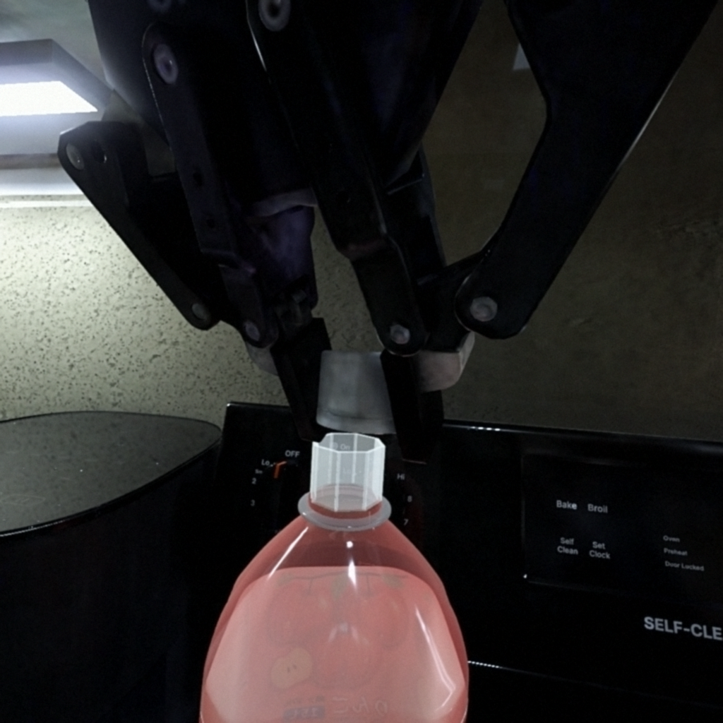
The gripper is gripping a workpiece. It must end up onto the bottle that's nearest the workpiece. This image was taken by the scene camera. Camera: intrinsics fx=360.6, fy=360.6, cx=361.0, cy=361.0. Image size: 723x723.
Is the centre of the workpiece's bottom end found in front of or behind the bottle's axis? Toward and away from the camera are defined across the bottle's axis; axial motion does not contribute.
In front
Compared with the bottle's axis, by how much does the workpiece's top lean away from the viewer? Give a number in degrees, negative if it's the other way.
1
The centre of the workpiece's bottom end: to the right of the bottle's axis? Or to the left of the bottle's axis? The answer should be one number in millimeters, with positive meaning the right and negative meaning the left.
5.2
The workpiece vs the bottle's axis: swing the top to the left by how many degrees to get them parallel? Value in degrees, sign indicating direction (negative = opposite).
0
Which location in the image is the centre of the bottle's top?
[348, 441]
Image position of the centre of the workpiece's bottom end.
[365, 423]
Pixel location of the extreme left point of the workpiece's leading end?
[316, 421]
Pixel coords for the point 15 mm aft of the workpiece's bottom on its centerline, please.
[367, 377]
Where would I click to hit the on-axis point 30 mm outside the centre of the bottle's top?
[353, 357]
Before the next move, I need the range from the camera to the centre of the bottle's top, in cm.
13.1 cm
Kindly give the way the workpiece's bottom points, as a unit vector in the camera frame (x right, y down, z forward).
[-0.05, 1.00, 0.02]
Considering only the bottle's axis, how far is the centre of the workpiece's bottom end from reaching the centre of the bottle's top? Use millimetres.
9.1 mm
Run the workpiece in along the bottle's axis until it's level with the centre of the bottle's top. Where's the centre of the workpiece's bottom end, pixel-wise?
[363, 451]
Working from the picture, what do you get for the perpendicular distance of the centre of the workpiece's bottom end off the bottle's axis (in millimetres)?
12.2 mm
